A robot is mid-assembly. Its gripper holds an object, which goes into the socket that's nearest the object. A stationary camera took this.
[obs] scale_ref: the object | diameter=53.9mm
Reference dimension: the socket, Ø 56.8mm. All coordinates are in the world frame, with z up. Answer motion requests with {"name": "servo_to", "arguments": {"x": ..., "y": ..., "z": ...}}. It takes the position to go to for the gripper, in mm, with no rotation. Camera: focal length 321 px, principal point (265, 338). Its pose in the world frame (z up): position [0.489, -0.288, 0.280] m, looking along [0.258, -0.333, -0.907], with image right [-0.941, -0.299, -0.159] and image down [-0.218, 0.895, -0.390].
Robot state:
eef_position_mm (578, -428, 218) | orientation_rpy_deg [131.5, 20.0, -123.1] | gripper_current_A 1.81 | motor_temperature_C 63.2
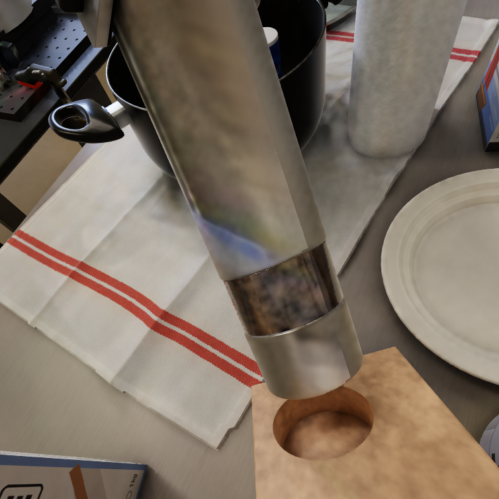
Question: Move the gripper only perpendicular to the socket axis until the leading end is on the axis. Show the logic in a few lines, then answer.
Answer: Now at (578, -428, 218)
Move by (0, 7, 4)
x: 578 + 0 = 578
y: -428 + 7 = -421
z: 218 + 4 = 222
Answer: {"name": "servo_to", "arguments": {"x": 578, "y": -421, "z": 222}}
